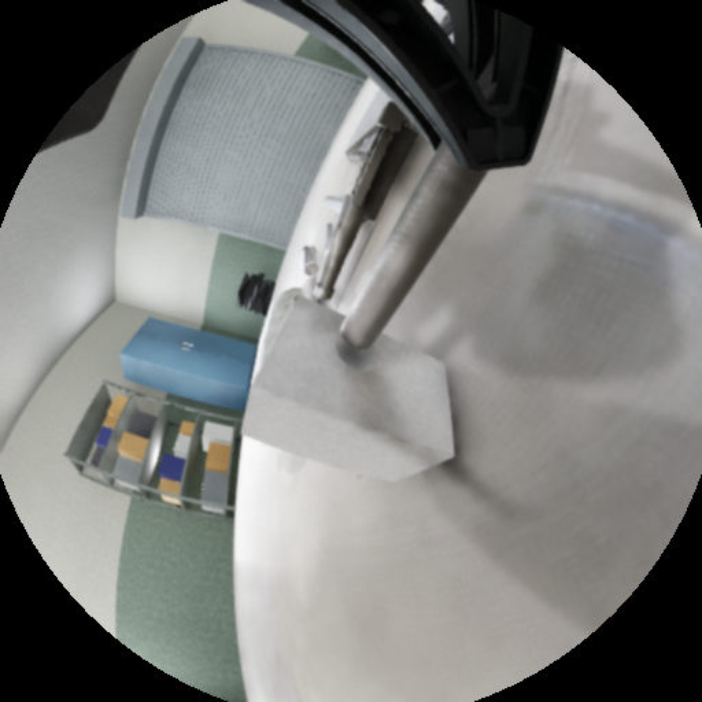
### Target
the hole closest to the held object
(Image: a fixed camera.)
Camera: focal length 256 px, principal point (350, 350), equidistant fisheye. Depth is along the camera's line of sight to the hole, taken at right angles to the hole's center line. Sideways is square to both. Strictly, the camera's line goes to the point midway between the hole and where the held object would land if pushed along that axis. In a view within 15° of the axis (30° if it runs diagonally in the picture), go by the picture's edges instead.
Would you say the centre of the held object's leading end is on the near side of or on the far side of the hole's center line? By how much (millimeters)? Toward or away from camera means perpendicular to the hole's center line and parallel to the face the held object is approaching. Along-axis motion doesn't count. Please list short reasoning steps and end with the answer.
Leading end at (356, 336), hole at (357, 350)
Gap along the axis ≈ 5.6 mm
Pushed straight in, it lands at (348, 348)
Its miss has a component of 3.7 px to the near side
Scale that way ≈ 2.14 px/mm
Offset = 3.7 / 2.14 = 1.7 mm
So: 1.7 mm to the near side
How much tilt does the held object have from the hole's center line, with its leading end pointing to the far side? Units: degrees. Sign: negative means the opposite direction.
2
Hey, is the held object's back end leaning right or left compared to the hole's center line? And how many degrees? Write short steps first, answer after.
Leading end at (356, 336)
50 mm back along its center line: (451, 179)
If it were straight, that would be at (463, 186)
The difference has a component of 13.5 px left
At about 4.9 px/mm, that's 13.5 / 4.9 = 2.8 mm
Its back end leans asin(2.8 / 50) = 3° that way, so its leading end points right
So: 3° left
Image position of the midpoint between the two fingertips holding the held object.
(475, 149)
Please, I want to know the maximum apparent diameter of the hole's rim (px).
48
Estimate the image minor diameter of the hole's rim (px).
32
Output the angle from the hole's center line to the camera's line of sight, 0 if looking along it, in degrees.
48
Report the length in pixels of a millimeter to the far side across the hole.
2.1
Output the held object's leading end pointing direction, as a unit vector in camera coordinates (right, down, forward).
[-0.37, 0.61, 0.70]
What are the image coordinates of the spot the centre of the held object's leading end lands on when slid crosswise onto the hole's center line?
(366, 339)
